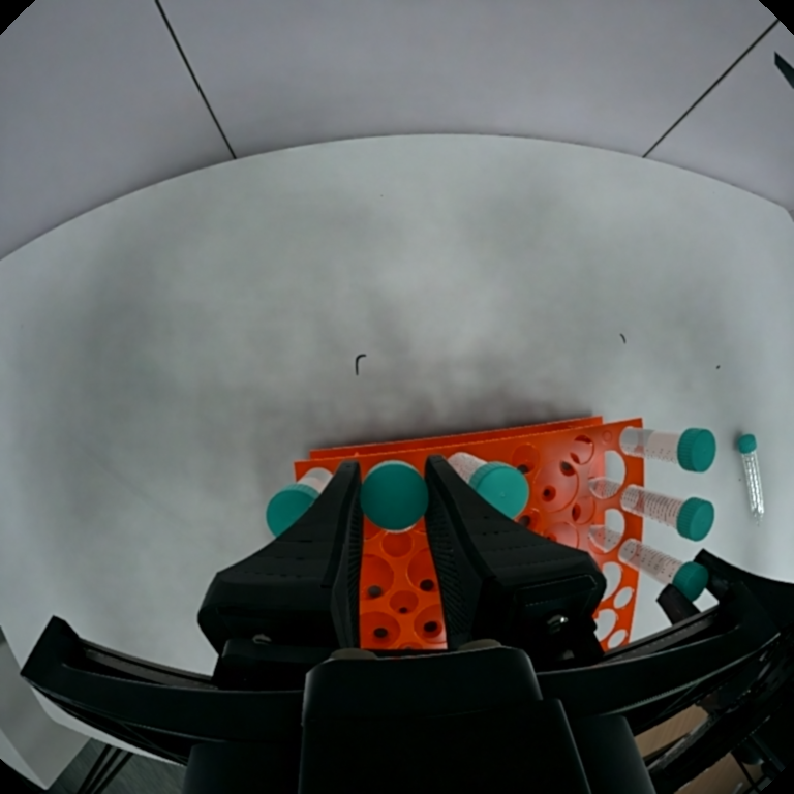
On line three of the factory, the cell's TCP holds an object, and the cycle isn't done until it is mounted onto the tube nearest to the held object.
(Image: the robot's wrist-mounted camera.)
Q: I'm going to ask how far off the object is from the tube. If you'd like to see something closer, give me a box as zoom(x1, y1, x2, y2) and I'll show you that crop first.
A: zoom(340, 410, 480, 550)
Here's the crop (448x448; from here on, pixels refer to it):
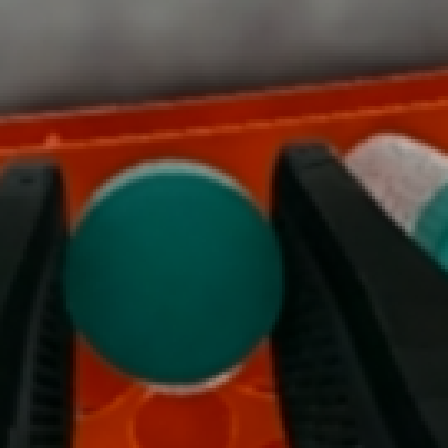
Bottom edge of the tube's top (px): (181, 393)
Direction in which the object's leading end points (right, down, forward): [-0.04, 0.10, 0.99]
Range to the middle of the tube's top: 12.9 cm
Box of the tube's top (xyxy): [103, 245, 259, 393]
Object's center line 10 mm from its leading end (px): (174, 281)
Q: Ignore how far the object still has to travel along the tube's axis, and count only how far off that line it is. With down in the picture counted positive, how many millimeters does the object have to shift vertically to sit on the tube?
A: 7.4 mm
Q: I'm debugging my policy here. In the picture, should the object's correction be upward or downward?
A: Downward
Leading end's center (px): (171, 264)
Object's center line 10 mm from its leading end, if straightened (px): (176, 288)
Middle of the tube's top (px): (181, 320)
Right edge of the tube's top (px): (259, 319)
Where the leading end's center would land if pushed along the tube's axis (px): (169, 254)
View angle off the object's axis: 9°
